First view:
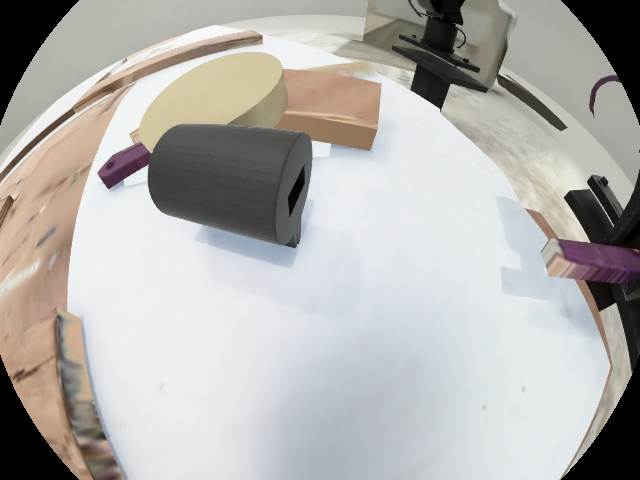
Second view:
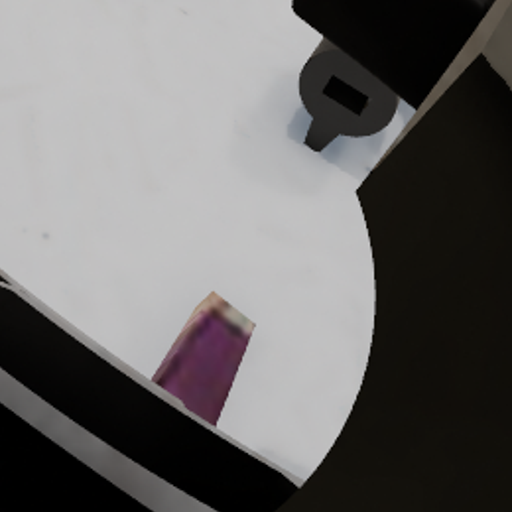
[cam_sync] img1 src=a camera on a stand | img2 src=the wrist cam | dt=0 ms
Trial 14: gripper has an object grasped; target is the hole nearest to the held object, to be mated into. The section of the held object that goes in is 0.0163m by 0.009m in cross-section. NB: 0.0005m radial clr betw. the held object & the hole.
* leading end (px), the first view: [549, 256]
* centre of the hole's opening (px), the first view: [297, 189]
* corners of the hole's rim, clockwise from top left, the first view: [304, 163], [304, 183], [289, 218], [287, 197]
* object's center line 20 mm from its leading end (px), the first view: [576, 259]
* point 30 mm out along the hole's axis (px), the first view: [384, 210]
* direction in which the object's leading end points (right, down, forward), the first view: [-0.96, -0.10, 0.26]
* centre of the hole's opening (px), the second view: [346, 95]
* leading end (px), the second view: [225, 314]
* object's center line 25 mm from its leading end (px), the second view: [189, 387]
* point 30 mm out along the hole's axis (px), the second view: [321, 143]
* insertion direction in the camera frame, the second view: [0.42, -0.59, 0.69]
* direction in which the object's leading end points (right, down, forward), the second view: [0.32, -0.46, 0.83]
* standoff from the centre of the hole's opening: 106.9 mm
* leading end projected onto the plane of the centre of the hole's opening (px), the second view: [348, 89]
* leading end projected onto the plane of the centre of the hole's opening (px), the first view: [296, 184]
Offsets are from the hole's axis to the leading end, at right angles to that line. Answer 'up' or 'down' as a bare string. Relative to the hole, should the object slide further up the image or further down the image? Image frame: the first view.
down
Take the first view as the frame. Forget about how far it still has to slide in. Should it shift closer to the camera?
No
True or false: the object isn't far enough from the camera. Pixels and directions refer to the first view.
True
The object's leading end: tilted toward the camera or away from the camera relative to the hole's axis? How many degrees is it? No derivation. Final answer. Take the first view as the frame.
away, 8°
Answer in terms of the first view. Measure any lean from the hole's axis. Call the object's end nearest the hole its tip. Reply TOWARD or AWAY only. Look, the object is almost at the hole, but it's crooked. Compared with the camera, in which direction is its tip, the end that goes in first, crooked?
AWAY
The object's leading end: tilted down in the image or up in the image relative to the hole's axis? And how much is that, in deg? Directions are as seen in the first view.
down, 9°
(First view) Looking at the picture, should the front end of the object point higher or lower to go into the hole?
higher
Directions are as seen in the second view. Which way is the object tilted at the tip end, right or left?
Left
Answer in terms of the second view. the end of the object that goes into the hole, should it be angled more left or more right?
right
